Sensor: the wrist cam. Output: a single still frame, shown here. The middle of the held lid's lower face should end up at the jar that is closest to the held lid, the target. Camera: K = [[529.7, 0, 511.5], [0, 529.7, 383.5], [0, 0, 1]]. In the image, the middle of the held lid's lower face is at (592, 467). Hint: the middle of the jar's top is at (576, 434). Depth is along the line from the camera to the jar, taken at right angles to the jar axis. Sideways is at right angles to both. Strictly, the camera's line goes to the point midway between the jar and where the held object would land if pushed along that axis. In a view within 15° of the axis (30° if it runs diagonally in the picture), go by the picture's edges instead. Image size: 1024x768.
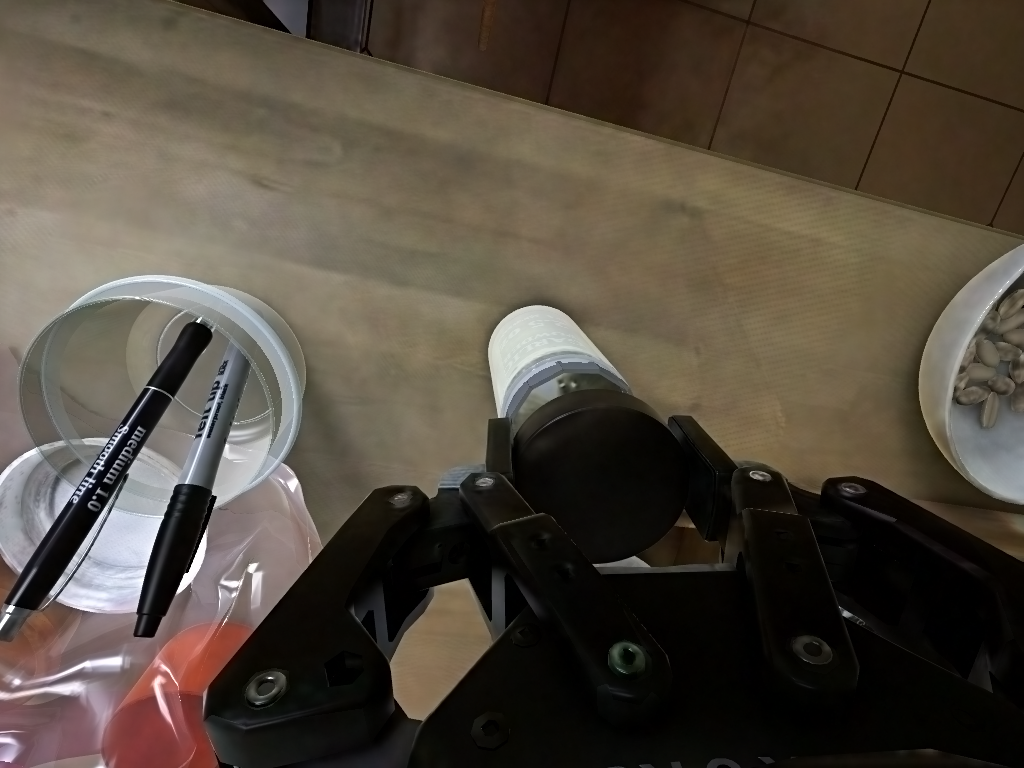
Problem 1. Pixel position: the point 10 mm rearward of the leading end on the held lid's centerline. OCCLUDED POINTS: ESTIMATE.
(598, 484)
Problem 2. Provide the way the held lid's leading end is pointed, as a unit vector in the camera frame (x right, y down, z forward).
[-0.04, -0.34, 0.94]
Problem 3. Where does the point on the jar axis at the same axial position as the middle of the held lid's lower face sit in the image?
(588, 455)
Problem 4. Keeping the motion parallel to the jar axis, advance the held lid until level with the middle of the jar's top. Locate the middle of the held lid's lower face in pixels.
(580, 445)
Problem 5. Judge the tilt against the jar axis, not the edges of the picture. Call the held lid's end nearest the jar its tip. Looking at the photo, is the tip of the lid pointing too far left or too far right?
It's pointing too far right.
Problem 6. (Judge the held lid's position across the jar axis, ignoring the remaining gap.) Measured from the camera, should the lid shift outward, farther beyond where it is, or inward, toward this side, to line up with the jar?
Inward
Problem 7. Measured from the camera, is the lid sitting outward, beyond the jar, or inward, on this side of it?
Outward
